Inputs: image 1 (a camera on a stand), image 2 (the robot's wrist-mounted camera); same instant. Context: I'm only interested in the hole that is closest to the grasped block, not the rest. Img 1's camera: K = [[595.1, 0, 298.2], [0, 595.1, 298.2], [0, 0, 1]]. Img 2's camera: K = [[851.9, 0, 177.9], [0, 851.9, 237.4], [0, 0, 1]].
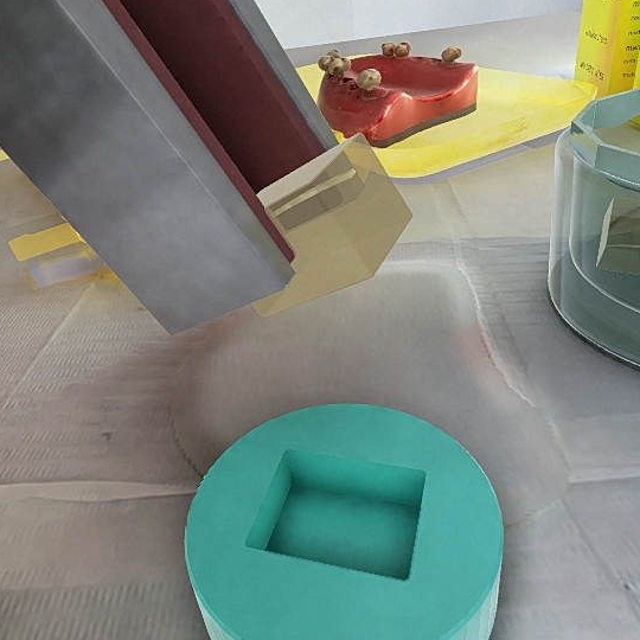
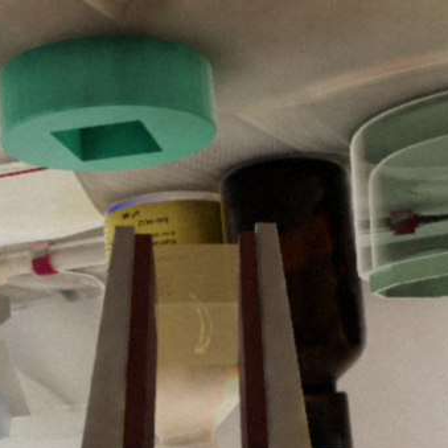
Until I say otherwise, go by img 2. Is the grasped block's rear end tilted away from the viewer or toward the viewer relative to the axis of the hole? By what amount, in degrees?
Toward, 29.5 degrees
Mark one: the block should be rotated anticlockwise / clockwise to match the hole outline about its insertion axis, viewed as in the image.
anticlockwise
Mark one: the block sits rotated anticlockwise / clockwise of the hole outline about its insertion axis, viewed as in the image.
clockwise
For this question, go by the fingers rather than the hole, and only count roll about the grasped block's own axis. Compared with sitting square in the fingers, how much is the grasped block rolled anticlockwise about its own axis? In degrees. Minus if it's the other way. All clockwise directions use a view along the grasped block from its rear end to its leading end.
-1.0
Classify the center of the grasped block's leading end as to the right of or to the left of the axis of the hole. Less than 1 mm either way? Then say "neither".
Right
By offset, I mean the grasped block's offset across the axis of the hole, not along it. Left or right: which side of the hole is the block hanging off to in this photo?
right
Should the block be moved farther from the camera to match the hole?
Yes
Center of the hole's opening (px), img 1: (339, 506)
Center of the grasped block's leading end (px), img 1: (337, 268)
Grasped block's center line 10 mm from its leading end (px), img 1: (298, 210)
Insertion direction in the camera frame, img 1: [0.11, 0.85, 0.52]
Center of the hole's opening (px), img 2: (109, 142)
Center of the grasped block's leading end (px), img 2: (196, 276)
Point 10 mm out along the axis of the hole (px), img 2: (112, 188)
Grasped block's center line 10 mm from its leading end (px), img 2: (196, 318)
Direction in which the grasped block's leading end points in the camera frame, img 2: [0.00, -0.76, 0.65]
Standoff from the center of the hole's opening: 30.5 mm
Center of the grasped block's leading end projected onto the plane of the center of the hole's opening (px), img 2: (184, 129)
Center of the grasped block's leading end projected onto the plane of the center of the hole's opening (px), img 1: (351, 426)
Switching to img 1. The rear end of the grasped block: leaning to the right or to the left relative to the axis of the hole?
Left
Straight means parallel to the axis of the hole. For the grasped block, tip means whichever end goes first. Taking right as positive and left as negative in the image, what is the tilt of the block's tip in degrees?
27.9°
